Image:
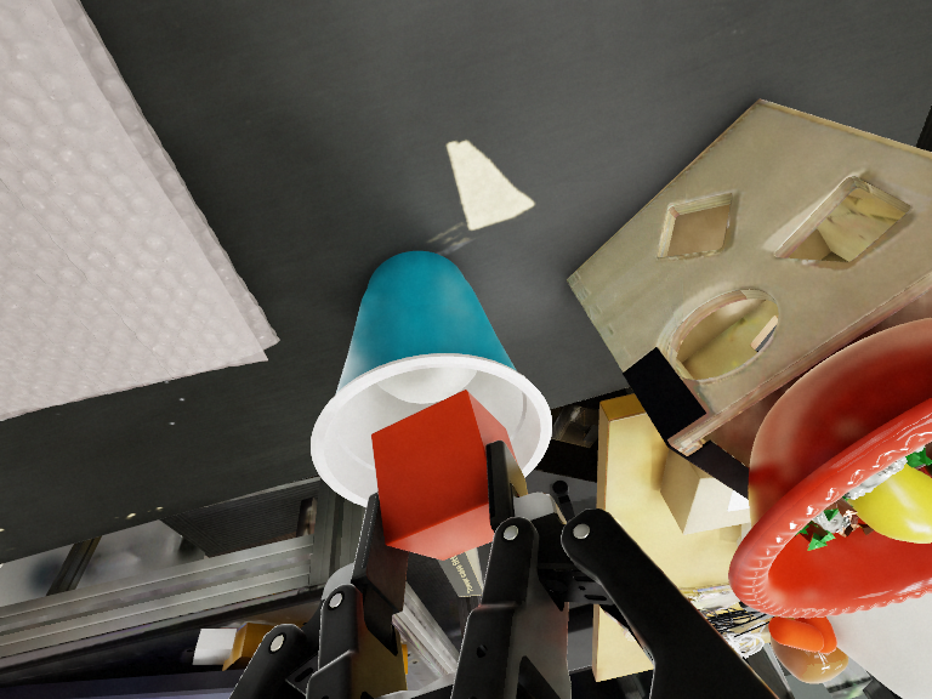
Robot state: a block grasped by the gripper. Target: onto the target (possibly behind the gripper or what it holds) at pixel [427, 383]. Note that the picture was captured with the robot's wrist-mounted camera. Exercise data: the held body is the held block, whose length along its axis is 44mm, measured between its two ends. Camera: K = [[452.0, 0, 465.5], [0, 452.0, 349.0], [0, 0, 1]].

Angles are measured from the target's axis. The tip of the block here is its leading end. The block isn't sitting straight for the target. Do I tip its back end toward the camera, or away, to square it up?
Toward
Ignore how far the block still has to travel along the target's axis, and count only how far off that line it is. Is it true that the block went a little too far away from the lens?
No
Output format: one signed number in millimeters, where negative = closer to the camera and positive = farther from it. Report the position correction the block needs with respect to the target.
4.7
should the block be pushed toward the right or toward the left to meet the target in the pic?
toward the left
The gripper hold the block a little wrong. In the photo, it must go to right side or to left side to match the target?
Left side
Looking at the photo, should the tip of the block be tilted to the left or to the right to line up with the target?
To the right.
